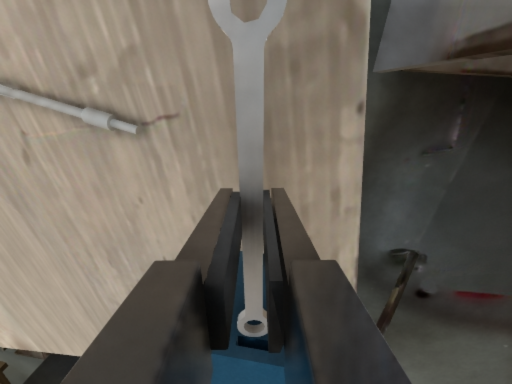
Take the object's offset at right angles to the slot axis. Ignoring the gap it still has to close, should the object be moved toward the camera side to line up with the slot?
Yes
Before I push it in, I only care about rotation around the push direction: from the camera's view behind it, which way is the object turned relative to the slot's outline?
Counterclockwise
